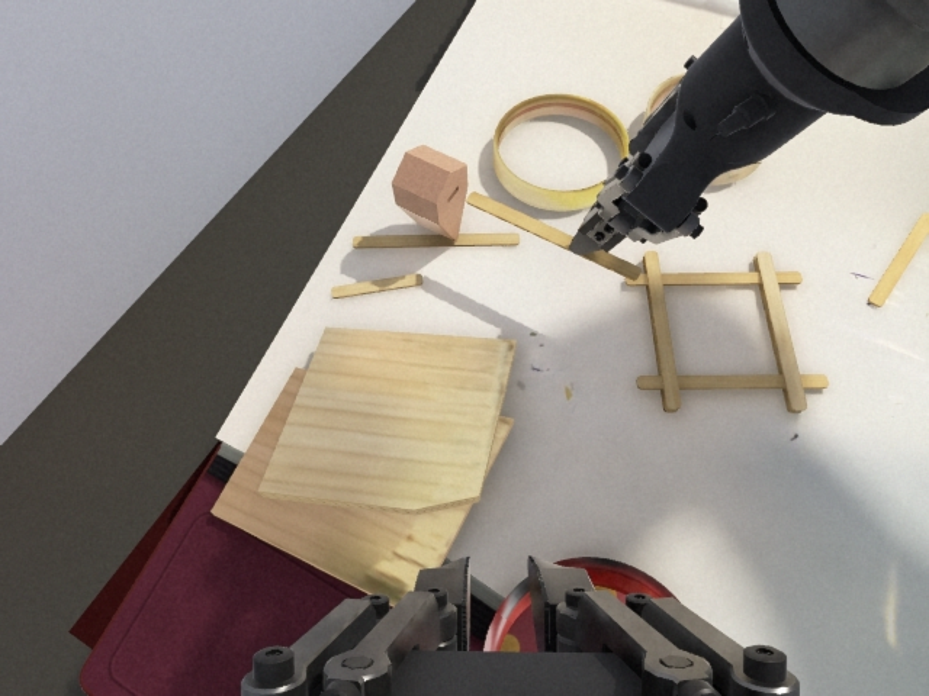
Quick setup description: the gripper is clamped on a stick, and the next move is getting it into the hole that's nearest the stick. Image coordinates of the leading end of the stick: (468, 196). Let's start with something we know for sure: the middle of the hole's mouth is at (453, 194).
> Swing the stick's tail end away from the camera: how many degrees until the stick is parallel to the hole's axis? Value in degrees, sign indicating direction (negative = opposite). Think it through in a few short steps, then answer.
If it were straight, the stick would be seen about 69° from end-on
It's seen about 70° from end-on
Its tail end leans 70 - 69 = 1° further from the camera, so its leading end points nearer to the camera
So: -1

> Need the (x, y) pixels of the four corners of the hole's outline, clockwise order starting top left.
(458, 185), (458, 190), (448, 203), (447, 199)

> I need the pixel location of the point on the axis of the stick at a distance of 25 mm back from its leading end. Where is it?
(504, 213)

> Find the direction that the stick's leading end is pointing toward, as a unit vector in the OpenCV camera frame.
[-0.85, -0.45, 0.27]

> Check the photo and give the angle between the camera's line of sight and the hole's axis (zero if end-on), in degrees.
68

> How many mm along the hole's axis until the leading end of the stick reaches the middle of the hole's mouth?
11.5 mm

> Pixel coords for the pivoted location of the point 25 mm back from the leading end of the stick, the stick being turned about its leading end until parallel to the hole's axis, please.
(504, 212)

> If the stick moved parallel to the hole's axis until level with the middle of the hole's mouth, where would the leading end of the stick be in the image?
(452, 189)

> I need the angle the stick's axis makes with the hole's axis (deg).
0
